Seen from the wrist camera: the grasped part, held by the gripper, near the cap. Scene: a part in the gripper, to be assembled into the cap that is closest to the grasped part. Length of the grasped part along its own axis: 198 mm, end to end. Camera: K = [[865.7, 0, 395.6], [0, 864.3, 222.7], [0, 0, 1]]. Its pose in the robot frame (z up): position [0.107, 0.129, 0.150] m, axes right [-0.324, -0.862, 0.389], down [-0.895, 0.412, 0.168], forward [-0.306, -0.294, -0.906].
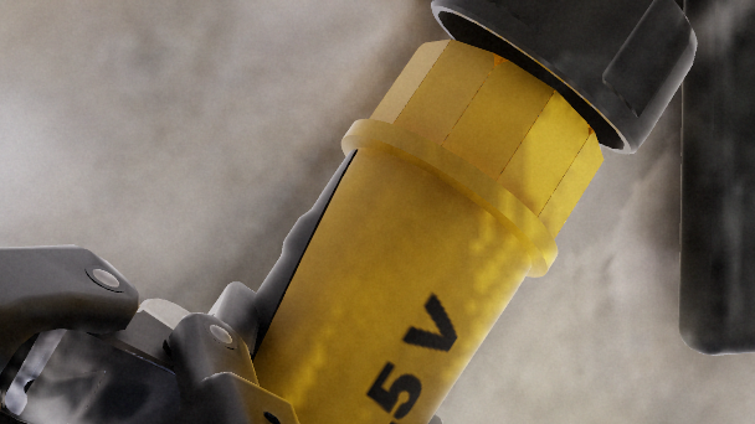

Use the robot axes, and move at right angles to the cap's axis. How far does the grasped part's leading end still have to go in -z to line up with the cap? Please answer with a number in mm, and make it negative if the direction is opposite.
-3.5
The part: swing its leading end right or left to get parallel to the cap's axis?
right
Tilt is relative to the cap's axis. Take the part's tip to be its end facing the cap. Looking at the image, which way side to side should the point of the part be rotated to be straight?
Right
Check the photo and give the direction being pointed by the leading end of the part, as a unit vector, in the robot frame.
[0.50, -0.86, -0.10]
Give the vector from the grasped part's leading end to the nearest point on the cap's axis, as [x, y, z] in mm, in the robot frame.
[0.9, 1.3, 3.5]
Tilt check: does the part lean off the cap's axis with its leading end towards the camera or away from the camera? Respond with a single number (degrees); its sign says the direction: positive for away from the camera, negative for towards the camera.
15
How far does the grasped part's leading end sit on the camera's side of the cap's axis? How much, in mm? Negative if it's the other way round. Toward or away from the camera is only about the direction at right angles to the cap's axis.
-3.8
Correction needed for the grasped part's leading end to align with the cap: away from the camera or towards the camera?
towards
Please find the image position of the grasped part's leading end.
[506, 110]
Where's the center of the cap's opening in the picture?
[529, 81]
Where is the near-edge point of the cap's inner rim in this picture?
[541, 65]
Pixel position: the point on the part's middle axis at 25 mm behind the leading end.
[444, 205]
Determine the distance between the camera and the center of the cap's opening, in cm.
18.4 cm
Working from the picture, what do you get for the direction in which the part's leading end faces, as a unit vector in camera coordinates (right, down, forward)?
[0.55, -0.82, 0.19]
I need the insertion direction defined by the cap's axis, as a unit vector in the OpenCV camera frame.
[0.59, -0.80, -0.07]
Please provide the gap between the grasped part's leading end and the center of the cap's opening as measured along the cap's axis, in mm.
7.1
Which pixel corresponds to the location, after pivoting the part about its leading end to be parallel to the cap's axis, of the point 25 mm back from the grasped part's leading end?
[436, 204]
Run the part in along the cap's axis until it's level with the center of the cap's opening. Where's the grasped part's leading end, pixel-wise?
[527, 83]
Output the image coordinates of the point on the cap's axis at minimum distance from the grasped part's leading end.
[509, 109]
